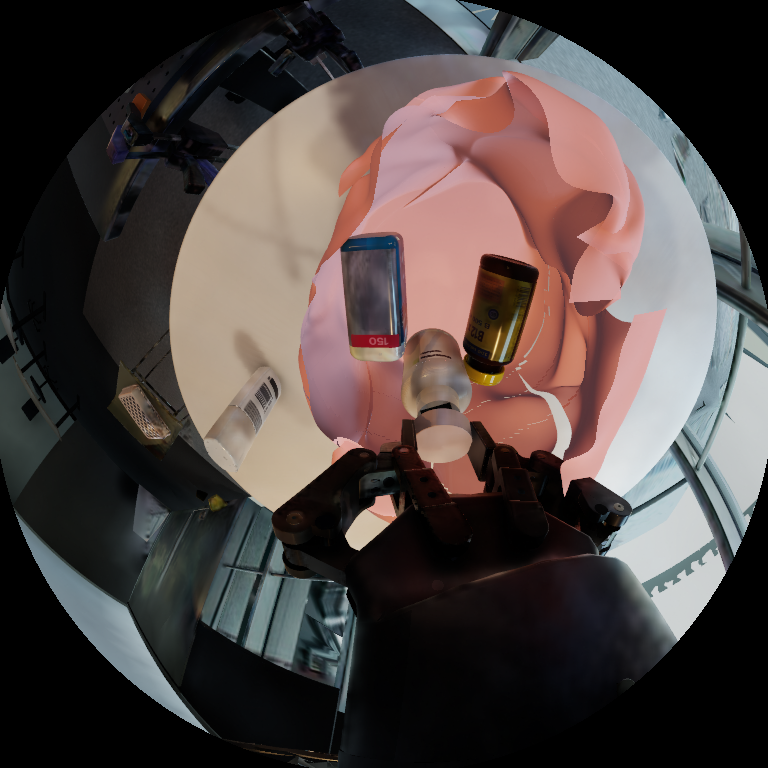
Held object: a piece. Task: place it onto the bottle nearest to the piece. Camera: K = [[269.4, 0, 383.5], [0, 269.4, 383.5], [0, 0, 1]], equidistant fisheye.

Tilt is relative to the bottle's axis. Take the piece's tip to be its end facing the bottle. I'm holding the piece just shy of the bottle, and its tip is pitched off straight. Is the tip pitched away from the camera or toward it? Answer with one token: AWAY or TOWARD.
TOWARD

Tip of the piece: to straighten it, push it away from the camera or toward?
Away

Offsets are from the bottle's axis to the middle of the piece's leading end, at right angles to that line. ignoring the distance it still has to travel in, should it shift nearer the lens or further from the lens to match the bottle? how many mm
further from the lens, 1.9 mm

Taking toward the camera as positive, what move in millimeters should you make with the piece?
-1.9 mm

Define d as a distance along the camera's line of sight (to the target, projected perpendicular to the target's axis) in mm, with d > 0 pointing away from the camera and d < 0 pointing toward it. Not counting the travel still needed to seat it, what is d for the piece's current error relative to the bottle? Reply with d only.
-1.9
